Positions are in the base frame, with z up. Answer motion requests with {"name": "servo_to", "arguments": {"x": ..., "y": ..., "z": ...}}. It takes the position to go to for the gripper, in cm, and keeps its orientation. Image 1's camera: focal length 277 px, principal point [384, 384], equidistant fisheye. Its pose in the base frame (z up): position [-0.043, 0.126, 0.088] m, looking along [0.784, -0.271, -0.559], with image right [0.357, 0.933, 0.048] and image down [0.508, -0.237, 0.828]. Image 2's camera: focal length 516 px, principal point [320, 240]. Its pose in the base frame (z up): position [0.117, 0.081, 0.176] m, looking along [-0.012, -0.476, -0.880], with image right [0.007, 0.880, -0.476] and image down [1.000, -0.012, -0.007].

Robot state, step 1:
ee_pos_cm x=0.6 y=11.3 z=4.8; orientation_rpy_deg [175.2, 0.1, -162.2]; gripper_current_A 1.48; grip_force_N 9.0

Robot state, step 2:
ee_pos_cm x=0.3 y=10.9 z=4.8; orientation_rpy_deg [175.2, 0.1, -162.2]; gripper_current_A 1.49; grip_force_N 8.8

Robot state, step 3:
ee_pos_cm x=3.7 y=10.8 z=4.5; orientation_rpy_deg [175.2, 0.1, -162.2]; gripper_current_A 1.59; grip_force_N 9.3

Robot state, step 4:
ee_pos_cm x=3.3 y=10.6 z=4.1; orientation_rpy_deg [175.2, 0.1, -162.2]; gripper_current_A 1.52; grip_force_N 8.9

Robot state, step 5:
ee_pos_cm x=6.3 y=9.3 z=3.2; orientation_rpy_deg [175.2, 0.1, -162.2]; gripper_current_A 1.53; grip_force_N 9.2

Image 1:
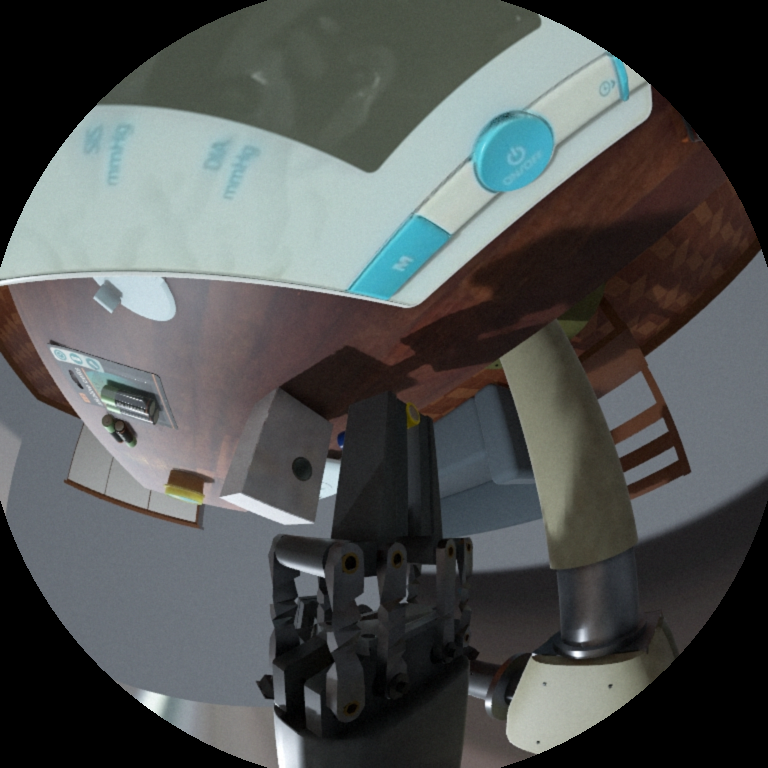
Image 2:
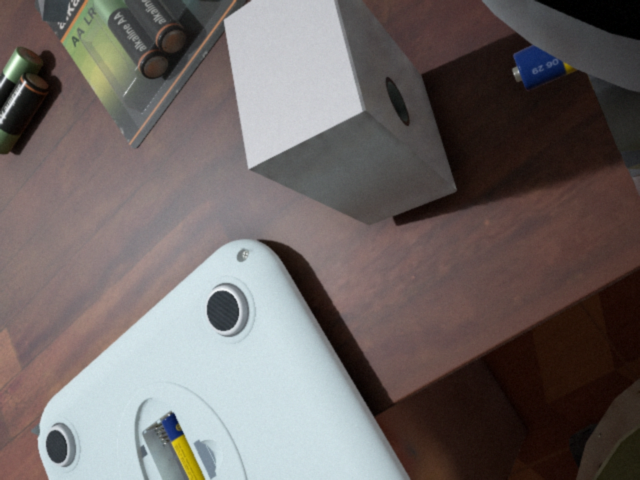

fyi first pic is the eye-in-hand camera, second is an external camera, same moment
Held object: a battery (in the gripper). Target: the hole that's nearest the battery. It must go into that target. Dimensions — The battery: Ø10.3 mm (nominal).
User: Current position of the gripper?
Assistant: x=6.3 y=9.3 z=3.2
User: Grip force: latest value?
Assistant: 9.2 N
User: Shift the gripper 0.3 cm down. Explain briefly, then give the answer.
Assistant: Now at x=6.3 y=9.3 z=3.2
Move by x=0.0 y=0.0 z=-0.3
x: 6.3 + 0.0 = 6.3
y: 9.3 + 0.0 = 9.3
z: 3.2 - 0.3 = 2.9
Final answer: {"name": "servo_to", "arguments": {"x": 6.3, "y": 9.3, "z": 2.9}}
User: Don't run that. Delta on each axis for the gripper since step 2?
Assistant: x=6.0 y=-1.6 z=-1.6
